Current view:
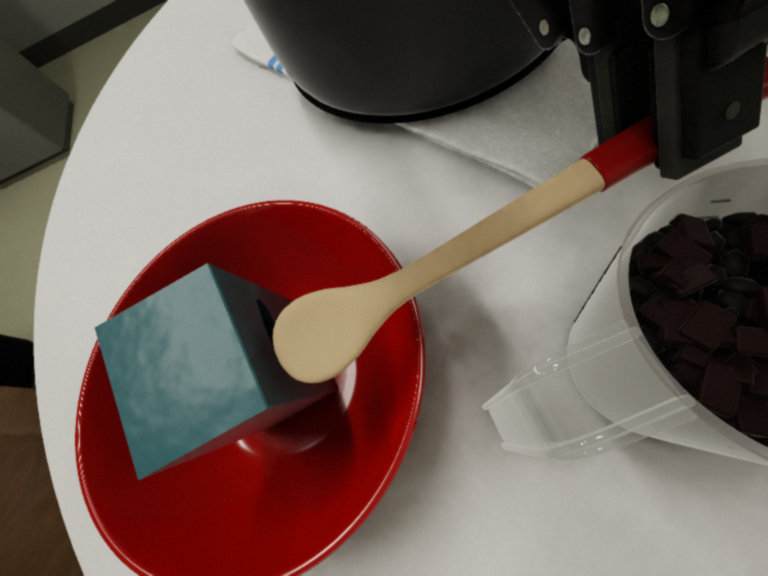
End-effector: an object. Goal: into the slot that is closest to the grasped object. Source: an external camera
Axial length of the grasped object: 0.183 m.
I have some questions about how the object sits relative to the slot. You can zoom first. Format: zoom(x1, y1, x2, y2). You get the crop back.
zoom(130, 176, 530, 576)
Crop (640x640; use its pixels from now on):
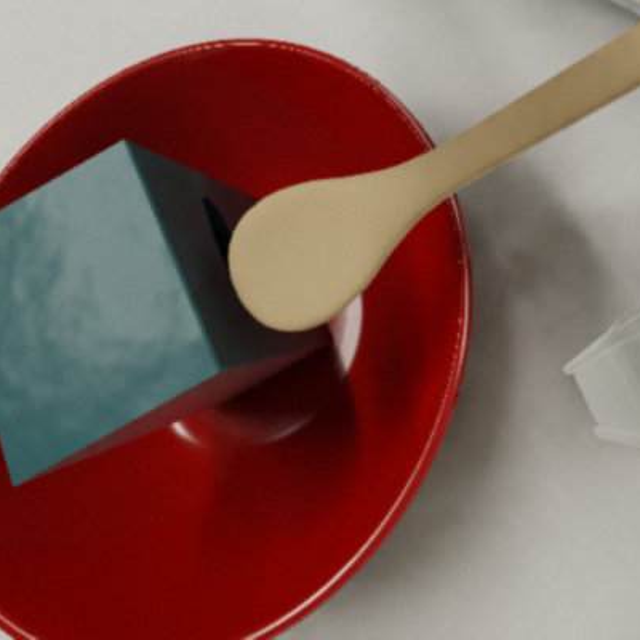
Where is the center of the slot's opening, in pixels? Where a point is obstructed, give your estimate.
[231, 255]
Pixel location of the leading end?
[238, 291]
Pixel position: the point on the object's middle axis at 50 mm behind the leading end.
[444, 170]
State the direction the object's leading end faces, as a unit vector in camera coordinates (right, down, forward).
[-0.86, 0.51, 0.03]
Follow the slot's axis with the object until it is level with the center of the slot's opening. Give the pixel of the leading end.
[212, 305]
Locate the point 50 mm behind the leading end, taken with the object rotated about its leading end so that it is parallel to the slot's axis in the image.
[446, 174]
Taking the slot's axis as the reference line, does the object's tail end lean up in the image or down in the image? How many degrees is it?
Up, 1.1°
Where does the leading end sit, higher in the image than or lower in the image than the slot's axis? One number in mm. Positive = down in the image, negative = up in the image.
+8.0
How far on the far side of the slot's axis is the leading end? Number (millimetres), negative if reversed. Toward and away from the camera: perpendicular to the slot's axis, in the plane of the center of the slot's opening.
-23.3
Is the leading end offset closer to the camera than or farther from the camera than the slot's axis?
Closer
